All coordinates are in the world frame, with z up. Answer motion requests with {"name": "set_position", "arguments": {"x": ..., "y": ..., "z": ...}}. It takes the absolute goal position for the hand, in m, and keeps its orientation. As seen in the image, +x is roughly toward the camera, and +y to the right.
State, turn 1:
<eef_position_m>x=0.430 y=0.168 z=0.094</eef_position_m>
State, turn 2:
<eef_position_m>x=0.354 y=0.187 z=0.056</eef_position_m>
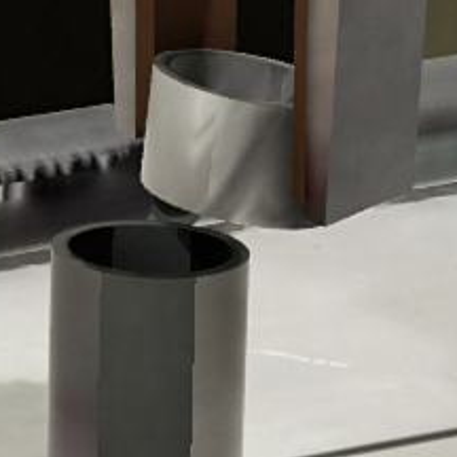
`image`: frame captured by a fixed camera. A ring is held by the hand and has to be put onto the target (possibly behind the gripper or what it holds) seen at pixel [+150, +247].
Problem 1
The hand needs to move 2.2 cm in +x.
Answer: {"name": "set_position", "arguments": {"x": 0.376, "y": 0.187, "z": 0.056}}
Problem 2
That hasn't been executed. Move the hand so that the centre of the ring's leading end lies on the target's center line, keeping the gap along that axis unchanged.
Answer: {"name": "set_position", "arguments": {"x": 0.361, "y": 0.176, "z": 0.056}}
